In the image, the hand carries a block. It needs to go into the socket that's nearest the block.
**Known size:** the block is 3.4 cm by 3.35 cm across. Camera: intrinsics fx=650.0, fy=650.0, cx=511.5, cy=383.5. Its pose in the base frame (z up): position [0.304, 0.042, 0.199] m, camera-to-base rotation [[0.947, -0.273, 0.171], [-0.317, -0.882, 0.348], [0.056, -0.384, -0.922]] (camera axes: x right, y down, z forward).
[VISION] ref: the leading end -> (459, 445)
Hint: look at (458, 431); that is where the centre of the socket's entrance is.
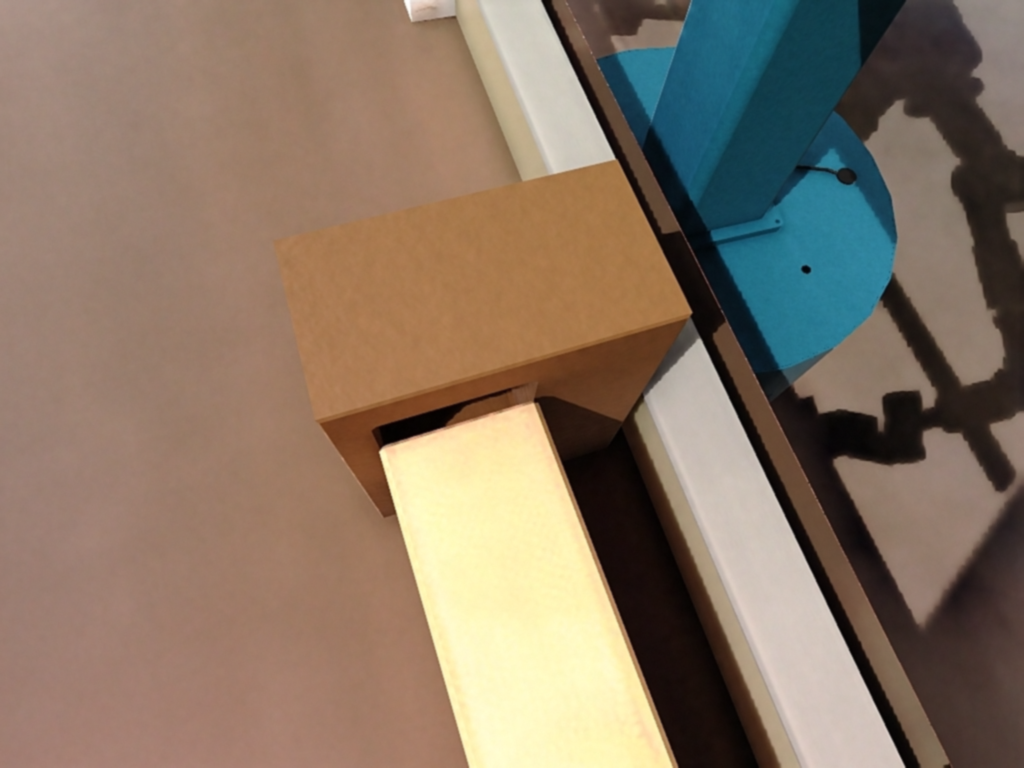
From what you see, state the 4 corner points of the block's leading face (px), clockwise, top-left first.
(377, 446), (537, 397), (522, 445), (393, 486)

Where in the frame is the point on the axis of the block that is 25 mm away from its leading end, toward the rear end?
(495, 554)

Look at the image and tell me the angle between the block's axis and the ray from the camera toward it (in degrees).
74

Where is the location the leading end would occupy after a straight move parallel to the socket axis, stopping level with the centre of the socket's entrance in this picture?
(455, 435)

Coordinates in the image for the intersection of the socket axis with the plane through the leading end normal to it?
(461, 442)

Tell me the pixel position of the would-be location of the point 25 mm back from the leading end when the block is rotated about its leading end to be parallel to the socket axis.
(493, 554)

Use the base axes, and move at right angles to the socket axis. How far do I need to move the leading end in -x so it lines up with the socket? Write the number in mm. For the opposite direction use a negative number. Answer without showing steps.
-0.7

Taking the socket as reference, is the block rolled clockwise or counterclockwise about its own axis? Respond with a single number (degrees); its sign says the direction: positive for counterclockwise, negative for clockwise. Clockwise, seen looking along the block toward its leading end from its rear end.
-1

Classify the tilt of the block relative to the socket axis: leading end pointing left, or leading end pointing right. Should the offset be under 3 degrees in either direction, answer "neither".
neither

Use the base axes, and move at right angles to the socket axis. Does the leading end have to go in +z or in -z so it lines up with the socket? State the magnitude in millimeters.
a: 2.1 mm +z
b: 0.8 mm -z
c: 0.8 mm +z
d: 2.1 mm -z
a

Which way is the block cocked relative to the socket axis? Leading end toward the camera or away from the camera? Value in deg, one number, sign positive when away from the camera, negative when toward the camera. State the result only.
-1

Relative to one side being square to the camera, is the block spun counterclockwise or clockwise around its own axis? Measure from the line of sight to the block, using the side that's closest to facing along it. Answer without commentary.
Clockwise

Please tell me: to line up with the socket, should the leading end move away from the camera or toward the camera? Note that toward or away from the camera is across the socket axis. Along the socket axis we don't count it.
Toward

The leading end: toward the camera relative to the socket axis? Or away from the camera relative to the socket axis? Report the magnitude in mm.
2.0 mm away

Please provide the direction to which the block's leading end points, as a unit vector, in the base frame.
[-0.01, 1.00, 0.02]

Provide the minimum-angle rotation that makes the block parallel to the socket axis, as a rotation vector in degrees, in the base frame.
[-1, 0, -1]

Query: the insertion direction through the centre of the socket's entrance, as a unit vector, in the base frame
[0.00, 1.00, 0.00]
